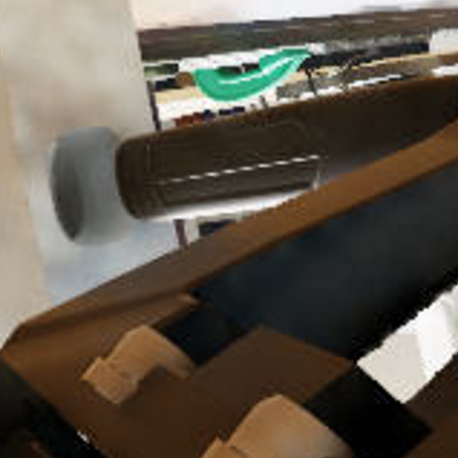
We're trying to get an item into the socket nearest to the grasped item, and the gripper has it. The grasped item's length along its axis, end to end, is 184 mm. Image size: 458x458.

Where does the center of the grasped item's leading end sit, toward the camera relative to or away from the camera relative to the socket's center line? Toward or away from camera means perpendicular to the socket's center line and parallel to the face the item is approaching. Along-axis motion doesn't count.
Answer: away

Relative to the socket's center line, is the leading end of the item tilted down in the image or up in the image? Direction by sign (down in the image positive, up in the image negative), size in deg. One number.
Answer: -0.2

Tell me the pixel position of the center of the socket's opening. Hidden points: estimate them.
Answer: x=94, y=186

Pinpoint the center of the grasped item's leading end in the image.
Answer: x=135, y=180

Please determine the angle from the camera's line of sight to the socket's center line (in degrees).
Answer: 29.1

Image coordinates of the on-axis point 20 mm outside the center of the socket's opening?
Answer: x=151, y=175

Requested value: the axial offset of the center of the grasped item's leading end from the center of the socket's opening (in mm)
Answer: 0.1

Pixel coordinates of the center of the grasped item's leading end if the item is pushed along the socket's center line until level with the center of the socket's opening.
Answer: x=135, y=180

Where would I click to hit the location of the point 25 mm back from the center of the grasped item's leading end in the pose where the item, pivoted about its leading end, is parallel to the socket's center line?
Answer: x=212, y=166
